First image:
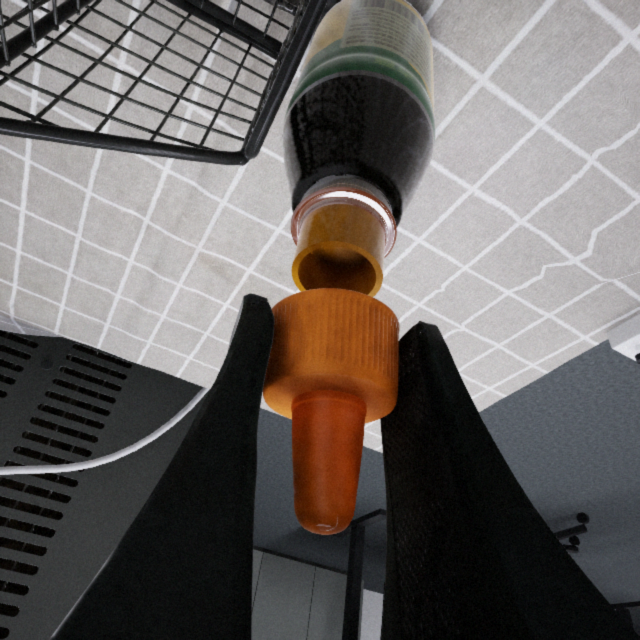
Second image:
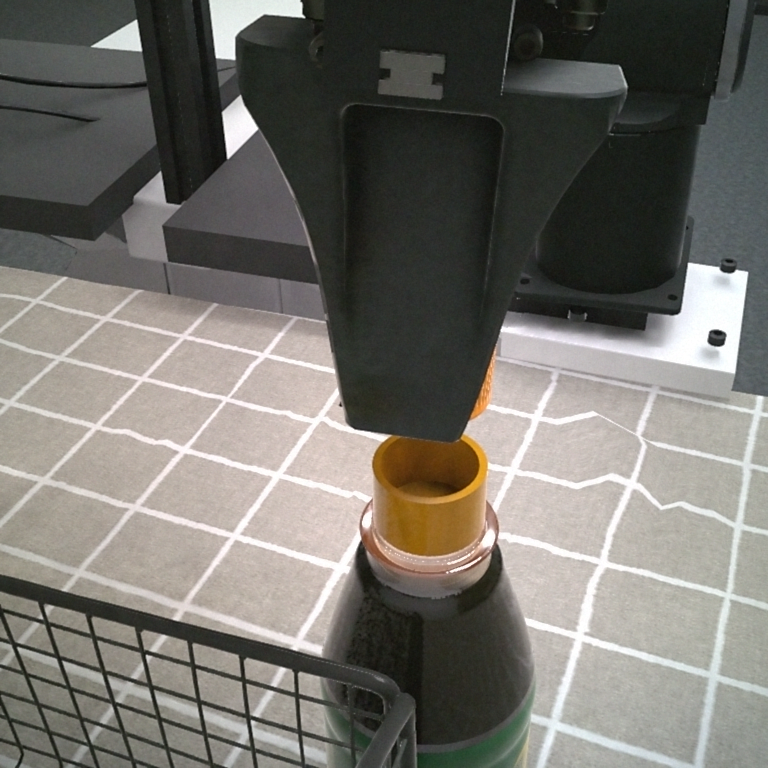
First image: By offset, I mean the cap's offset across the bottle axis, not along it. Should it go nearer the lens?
No

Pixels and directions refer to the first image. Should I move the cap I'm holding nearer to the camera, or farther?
I should move it farther.

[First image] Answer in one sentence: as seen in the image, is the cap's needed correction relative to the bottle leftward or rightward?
Its needed correction is leftward.

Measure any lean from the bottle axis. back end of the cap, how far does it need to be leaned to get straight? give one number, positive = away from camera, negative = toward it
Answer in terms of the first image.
-7°

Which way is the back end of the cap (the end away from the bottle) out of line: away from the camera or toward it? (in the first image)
Away from the camera

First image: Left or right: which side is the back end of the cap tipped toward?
Right

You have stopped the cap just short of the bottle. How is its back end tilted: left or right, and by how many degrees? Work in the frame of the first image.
Right, 4°

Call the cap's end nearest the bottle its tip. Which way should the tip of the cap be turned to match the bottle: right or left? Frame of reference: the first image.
Right
